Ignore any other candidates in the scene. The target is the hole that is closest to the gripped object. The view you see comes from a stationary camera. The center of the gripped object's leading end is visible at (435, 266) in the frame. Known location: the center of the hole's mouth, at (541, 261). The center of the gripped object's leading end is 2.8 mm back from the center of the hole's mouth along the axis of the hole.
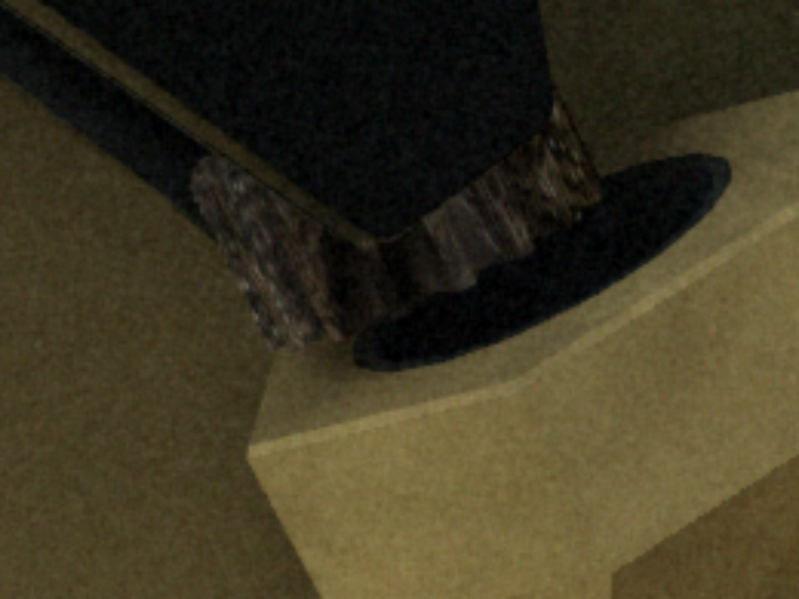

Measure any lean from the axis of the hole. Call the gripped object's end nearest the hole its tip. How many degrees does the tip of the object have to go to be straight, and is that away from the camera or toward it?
4.7°, away from the camera
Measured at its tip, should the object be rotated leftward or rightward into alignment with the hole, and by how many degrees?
Rightward, 2.0°
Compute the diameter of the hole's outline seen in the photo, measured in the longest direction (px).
381
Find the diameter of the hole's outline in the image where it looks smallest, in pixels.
97
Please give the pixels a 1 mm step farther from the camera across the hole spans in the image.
4.5
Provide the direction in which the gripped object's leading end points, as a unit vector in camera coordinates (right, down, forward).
[0.42, 0.88, 0.22]
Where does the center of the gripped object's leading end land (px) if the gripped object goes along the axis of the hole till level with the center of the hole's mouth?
(458, 309)
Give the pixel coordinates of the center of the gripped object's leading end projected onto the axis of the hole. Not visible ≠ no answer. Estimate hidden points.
(519, 219)
